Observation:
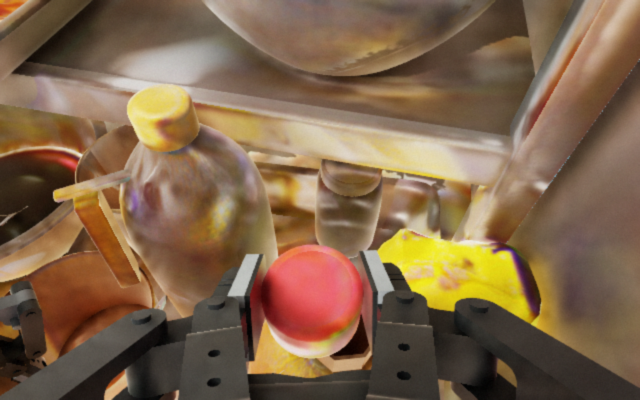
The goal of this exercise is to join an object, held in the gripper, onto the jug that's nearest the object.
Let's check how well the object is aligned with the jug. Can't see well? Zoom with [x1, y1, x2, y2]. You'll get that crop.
[190, 160, 430, 400]
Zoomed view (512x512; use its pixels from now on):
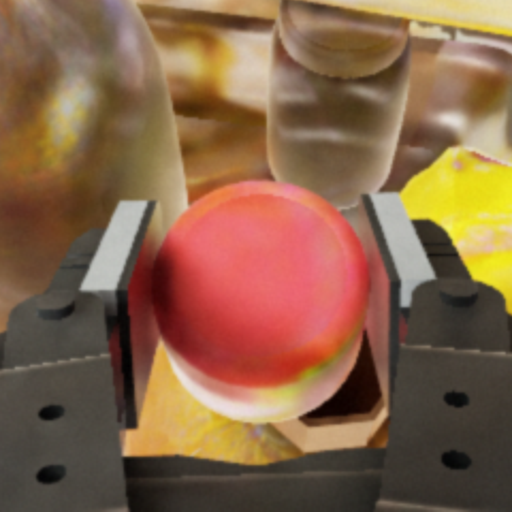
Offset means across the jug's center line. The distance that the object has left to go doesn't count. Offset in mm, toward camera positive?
-1 mm
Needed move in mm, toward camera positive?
1 mm
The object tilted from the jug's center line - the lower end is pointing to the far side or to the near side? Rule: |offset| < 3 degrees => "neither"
neither
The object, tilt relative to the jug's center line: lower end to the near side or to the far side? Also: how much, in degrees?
1 degree to the far side
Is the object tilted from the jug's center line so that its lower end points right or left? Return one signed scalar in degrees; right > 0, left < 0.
0
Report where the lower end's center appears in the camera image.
(262, 322)
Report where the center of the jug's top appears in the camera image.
(330, 345)
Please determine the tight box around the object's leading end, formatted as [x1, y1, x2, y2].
[164, 232, 361, 424]
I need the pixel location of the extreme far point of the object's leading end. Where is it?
(271, 232)
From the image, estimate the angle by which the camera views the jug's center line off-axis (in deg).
21
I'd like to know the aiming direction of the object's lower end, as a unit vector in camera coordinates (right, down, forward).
[0.00, 0.59, 0.80]
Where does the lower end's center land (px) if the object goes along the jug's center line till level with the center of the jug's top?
(263, 335)
